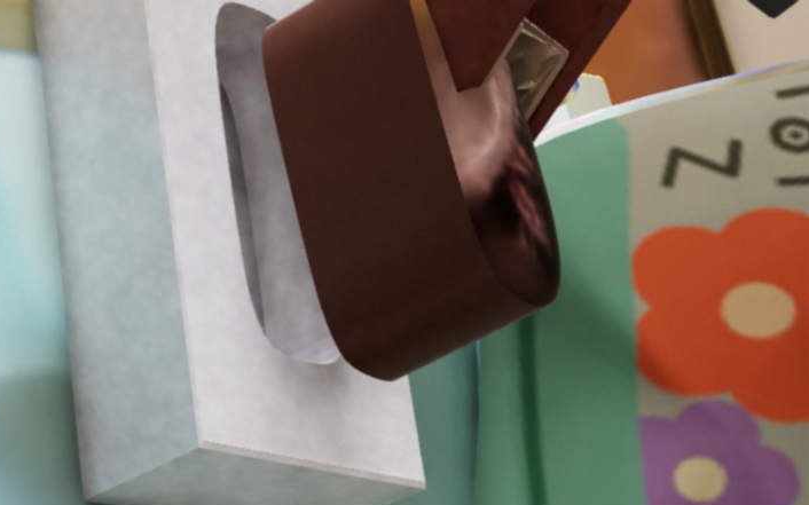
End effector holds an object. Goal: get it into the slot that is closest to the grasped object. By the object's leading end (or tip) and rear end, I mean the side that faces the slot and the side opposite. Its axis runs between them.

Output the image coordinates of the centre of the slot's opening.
(279, 178)

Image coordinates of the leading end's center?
(330, 199)

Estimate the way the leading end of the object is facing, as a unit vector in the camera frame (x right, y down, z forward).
[-0.79, 0.42, 0.45]

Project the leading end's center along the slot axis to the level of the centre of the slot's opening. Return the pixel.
(290, 220)

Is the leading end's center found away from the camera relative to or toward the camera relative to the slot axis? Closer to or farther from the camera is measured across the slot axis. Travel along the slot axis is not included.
Toward

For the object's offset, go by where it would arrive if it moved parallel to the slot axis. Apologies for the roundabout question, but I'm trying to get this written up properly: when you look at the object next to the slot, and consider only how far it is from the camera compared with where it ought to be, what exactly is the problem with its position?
It's too close to the camera

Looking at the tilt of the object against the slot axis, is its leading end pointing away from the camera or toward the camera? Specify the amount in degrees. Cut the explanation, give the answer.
Toward, 9.3 degrees

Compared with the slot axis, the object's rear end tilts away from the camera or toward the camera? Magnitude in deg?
Away, 9.3 degrees
